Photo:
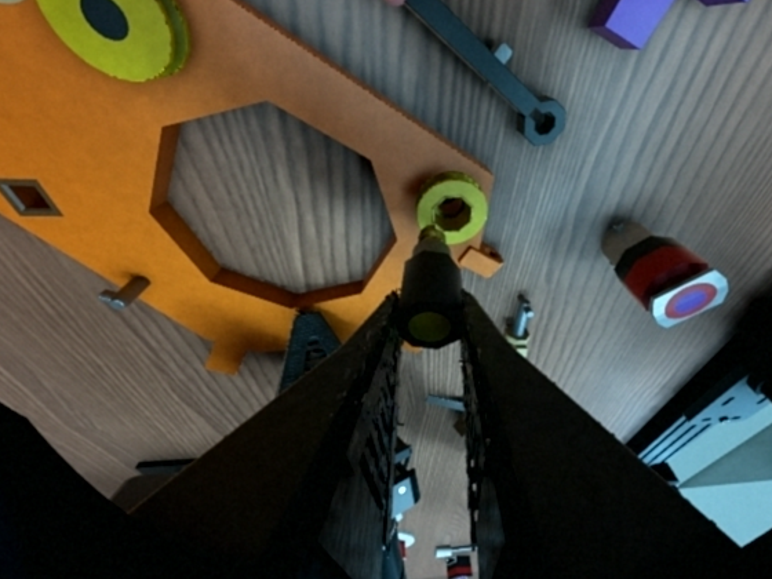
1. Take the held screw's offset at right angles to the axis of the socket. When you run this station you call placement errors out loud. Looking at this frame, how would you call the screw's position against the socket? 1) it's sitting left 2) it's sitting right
1
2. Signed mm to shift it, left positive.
-11.0 mm
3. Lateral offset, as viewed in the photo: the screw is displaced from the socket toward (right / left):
Left
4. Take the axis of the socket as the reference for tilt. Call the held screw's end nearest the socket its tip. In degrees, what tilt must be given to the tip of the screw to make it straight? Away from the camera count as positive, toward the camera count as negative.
-2°
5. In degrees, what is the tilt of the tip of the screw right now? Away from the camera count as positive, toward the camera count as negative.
+2°
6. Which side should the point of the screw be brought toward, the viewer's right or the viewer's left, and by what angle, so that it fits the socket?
The viewer's left, 6°
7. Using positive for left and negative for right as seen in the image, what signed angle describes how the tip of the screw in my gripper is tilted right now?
-6°
